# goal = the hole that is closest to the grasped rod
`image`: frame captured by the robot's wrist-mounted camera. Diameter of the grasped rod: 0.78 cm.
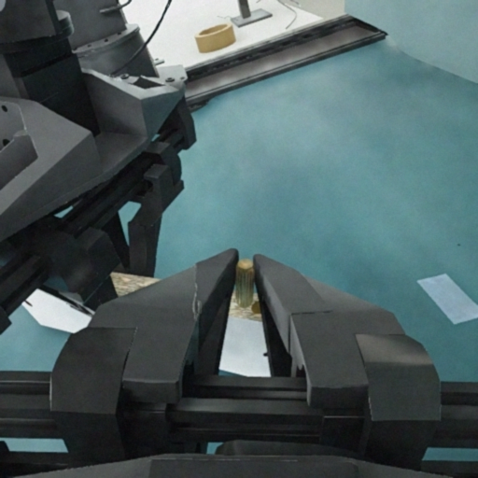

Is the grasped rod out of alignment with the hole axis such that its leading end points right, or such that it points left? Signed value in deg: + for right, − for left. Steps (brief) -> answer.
Leading end at (244, 303)
20 mm back along its center line: (245, 271)
If it were straight, that would be at (232, 271)
The difference has a component of 12.5 px right
At about 2.43 px/mm, that's 12.5 / 2.43 = 5.1 mm
Its top leans asin(5.1 / 20) = 15° that way, so its leading end points left
Answer: -15
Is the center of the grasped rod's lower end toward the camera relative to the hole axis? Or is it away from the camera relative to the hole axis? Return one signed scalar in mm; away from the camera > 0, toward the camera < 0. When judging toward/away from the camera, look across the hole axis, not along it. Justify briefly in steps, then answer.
Leading end at (244, 303), hole at (259, 307)
Gap along the axis ≈ 6.3 mm
Pushed straight in, it lands at (247, 312)
Its miss has a component of 0.8 px toward the camera
Scale that way ≈ 1.65 px/mm
Offset = 0.8 / 1.65 = 0.5 mm
Answer: -0.5
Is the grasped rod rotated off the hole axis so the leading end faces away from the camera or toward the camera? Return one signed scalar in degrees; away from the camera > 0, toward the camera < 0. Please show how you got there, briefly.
Leading end at (244, 303)
20 mm back along its center line: (245, 271)
If it were straight, that would be at (232, 271)
The difference has a component of 3.0 px toward the camera
At about 1.62 px/mm, that's 3.0 / 1.62 = 1.9 mm
Its top leans asin(1.9 / 20) = 5° that way, so its leading end points away from the camera
Answer: 5
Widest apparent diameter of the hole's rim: 18 px
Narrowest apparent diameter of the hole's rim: 13 px
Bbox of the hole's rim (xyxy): [251, 300, 268, 314]
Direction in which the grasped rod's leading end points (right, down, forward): [-0.02, 0.76, 0.65]
